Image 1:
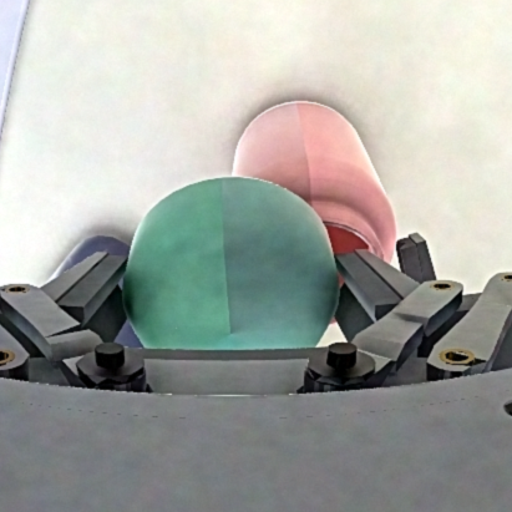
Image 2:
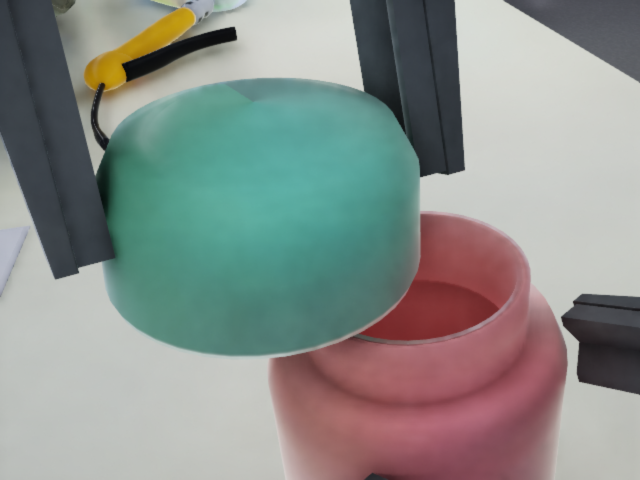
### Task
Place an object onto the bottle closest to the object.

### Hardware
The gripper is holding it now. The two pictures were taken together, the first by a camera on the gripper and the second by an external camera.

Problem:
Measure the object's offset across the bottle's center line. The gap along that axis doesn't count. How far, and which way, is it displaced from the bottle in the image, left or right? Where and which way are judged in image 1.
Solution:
32 mm left
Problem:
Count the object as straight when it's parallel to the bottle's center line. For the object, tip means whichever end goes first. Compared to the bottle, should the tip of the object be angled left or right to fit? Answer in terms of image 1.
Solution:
Right.
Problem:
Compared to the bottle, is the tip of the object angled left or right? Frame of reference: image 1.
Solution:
Left.
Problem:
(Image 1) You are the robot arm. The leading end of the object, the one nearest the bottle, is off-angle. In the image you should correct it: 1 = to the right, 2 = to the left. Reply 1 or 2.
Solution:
1
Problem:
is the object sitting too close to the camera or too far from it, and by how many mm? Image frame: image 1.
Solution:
too close to the camera, 14 mm
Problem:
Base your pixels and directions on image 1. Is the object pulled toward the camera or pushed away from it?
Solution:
pulled
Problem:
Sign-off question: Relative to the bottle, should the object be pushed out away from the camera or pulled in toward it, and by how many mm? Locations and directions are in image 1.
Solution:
Out away from the camera, 14 mm
